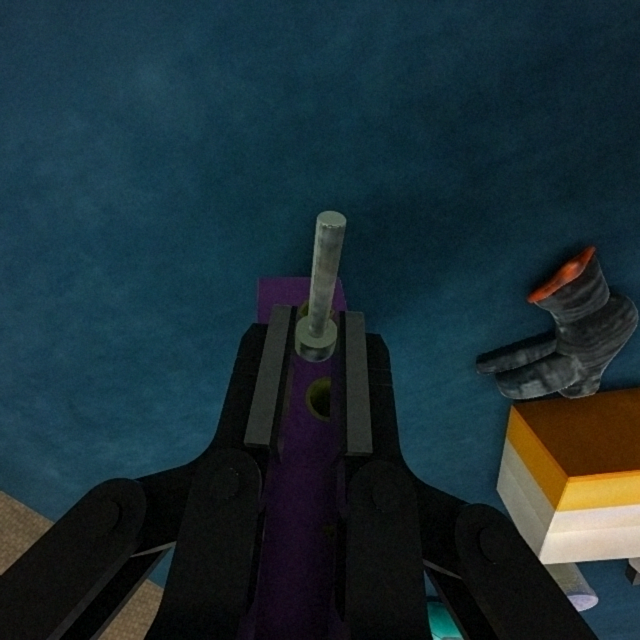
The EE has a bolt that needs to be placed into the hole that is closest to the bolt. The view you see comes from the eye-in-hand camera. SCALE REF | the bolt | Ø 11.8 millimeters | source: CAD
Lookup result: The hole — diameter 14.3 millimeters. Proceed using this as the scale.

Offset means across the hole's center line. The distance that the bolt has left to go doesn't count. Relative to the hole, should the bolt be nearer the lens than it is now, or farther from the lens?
Nearer
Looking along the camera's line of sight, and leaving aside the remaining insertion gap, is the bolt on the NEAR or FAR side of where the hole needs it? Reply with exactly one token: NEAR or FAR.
FAR
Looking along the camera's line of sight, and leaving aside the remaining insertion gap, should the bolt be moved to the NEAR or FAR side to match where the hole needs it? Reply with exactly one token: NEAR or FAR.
NEAR
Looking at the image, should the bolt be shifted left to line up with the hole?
No
